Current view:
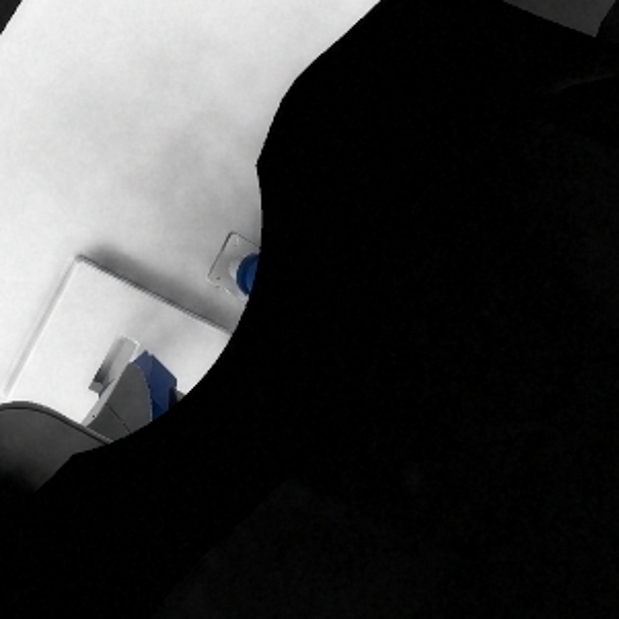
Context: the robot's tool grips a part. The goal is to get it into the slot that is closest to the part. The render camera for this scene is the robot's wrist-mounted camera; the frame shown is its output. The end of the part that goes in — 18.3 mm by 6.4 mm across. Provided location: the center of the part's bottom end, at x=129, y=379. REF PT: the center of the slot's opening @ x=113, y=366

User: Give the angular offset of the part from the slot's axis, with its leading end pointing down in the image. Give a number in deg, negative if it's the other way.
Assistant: 2
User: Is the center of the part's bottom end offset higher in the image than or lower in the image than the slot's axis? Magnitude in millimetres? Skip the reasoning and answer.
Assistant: Higher, 1.9 mm
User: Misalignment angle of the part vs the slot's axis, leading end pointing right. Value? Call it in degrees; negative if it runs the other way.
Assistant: 8
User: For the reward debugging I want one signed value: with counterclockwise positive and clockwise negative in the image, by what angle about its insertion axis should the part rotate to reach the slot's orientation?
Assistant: 18°
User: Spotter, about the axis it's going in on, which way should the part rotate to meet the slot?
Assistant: Counterclockwise
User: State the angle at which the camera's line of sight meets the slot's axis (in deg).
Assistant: 26°
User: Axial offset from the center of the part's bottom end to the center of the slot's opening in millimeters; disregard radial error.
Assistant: 14.5 mm
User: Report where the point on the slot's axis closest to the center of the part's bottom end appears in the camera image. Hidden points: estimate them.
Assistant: x=126, y=385
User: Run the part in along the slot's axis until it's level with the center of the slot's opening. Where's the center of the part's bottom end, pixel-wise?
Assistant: x=116, y=360
